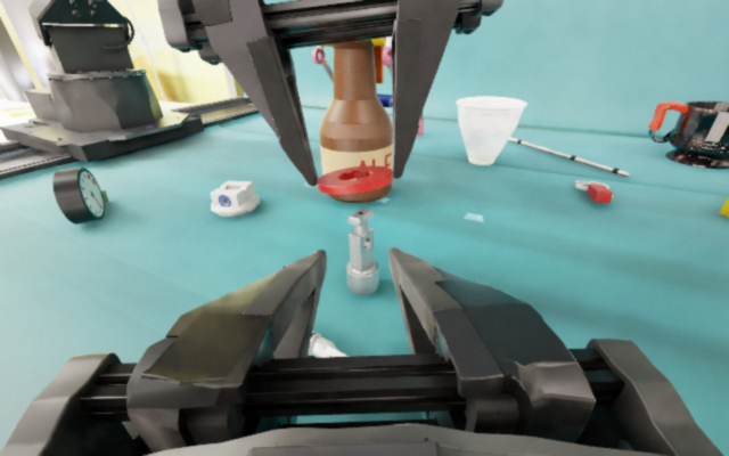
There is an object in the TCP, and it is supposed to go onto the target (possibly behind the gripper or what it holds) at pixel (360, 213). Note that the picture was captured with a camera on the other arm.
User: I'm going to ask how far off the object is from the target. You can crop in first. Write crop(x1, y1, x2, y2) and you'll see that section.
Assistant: crop(290, 130, 420, 260)
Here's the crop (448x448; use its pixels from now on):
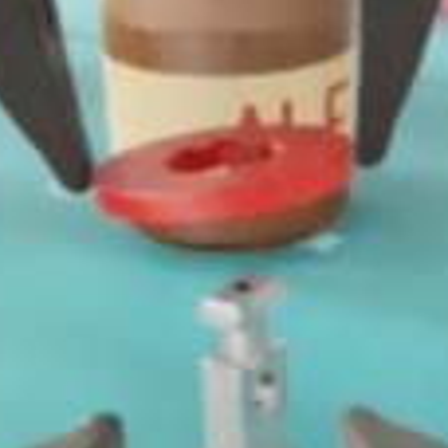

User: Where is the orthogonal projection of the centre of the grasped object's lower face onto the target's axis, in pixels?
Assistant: (239, 188)

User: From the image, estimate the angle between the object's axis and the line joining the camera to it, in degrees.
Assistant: 75 deg

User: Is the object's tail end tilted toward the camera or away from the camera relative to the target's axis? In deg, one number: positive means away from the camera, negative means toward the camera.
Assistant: 7

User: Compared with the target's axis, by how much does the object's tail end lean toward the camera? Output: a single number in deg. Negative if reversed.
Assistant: -7

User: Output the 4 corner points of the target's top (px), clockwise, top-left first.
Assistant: (201, 296), (246, 267), (282, 277), (238, 308)

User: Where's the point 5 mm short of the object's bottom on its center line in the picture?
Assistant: (220, 154)

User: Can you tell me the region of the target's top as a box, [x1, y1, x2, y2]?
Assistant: [201, 267, 282, 308]

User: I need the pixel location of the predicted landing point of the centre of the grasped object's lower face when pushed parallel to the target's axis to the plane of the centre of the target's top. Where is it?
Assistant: (228, 281)

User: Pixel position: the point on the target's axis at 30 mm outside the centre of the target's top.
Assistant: (236, 120)

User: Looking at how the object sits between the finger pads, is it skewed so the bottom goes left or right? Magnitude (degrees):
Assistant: Hard to tell from this view: somewhere between 19 deg left and 12 deg right. I'd look again from closer, or from another side.

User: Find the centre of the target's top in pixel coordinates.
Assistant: (242, 287)

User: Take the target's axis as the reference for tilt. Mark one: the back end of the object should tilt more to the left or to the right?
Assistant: right

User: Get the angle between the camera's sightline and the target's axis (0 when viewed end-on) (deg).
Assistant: 62 deg

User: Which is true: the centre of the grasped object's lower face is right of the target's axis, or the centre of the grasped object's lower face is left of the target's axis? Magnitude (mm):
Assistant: left, 2.3 mm

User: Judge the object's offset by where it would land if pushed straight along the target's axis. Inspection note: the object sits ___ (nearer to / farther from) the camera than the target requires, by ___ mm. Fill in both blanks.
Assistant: Farther from, 2.2 mm

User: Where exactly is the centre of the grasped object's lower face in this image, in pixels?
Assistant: (224, 183)
